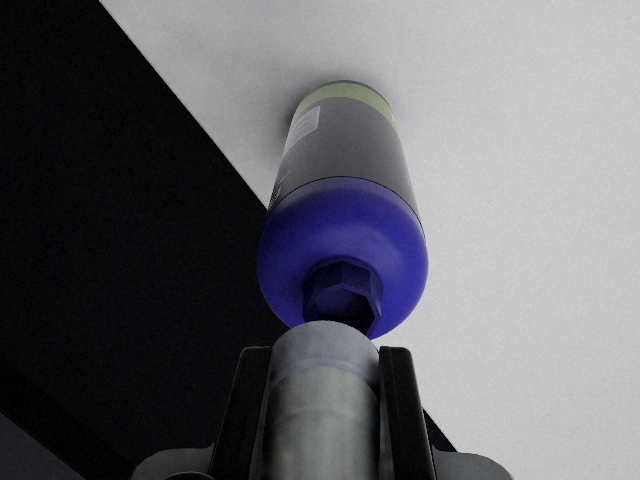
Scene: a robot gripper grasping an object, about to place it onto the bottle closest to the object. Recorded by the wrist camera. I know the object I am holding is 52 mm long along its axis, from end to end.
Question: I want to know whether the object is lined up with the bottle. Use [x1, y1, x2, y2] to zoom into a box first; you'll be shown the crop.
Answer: [160, 130, 510, 480]
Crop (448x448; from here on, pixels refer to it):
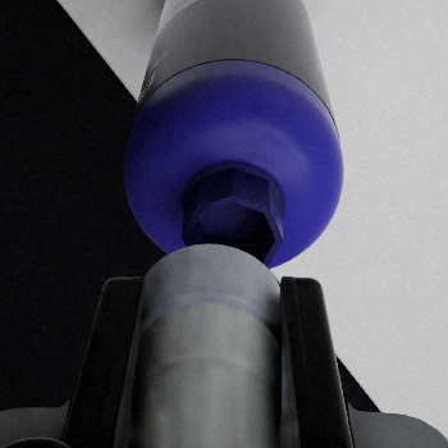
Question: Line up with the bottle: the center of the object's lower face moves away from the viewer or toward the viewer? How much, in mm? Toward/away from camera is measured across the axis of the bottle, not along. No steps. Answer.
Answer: 0.5 mm away
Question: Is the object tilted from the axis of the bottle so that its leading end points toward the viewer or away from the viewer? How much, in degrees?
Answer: 4° away
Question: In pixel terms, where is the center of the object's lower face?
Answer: (210, 304)
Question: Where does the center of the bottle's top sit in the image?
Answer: (232, 238)
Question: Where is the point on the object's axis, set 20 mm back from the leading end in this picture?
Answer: (206, 385)
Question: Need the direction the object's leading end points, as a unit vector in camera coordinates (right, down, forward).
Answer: [0.03, -0.40, 0.92]
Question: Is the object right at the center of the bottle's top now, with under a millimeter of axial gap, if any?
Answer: no
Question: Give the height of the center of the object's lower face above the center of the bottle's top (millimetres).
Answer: 20.6
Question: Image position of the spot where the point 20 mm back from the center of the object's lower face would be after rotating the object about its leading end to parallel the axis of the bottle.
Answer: (205, 393)
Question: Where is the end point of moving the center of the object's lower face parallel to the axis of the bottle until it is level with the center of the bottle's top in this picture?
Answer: (213, 235)
